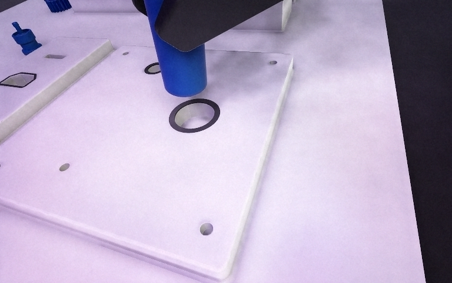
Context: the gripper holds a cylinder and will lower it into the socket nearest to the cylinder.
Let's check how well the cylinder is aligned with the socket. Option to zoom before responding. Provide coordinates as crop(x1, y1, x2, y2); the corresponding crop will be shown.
crop(130, 20, 260, 150)
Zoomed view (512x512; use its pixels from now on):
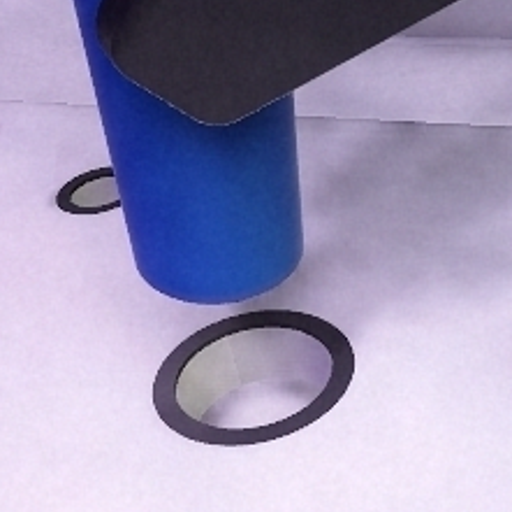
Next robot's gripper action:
Swing the cylinder's tail end 5° to the left and 7° away from the viewer, pivoting on its bottom. Then push it straight in.
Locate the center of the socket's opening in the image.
x=253, y=373
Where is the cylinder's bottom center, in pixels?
x=220, y=251
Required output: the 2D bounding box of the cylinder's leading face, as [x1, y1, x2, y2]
[135, 199, 303, 308]
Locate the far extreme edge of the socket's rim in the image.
x=240, y=326
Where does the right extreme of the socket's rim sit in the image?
x=331, y=352
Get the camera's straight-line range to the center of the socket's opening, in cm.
10.9 cm
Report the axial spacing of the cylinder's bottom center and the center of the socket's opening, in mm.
15.5 mm
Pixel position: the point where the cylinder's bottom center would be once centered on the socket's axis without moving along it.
x=219, y=249
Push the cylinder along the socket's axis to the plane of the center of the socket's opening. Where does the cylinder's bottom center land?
x=253, y=374
